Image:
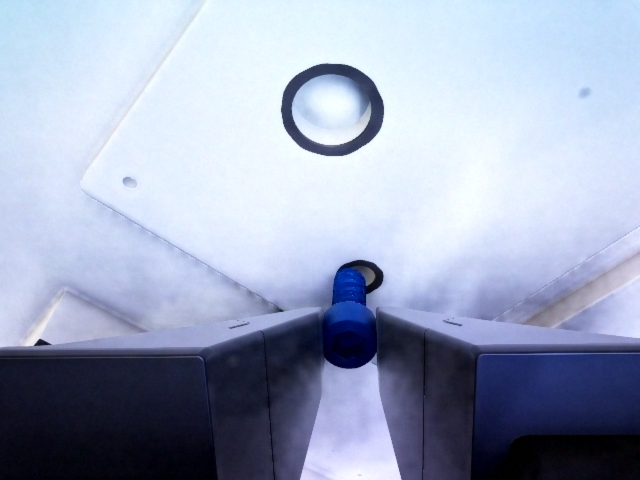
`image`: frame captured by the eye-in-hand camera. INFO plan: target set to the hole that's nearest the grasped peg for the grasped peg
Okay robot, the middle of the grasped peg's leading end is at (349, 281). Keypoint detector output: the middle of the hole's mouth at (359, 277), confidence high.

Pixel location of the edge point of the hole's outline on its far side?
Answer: (359, 289)

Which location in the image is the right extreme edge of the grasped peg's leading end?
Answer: (365, 281)

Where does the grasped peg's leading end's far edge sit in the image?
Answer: (350, 295)

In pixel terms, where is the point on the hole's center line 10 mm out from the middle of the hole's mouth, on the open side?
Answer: (359, 305)

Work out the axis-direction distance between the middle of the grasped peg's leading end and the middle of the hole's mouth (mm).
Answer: 4 mm

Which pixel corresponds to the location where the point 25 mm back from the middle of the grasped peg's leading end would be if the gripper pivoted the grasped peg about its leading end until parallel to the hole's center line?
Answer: (350, 358)

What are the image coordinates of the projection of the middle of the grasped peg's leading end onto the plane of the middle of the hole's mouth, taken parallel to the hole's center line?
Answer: (349, 271)

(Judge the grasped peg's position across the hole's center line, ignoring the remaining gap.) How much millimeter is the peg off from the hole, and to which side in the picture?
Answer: 2 mm to the left

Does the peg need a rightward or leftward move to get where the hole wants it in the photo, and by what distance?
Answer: Rightward, 2 mm

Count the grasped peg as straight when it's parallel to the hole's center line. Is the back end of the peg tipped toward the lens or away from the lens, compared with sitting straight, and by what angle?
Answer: Toward the lens, 16°

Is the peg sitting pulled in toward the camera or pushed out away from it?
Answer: Pulled in toward the camera, 2 mm.

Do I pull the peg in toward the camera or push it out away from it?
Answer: Push it out away from the camera, 2 mm.
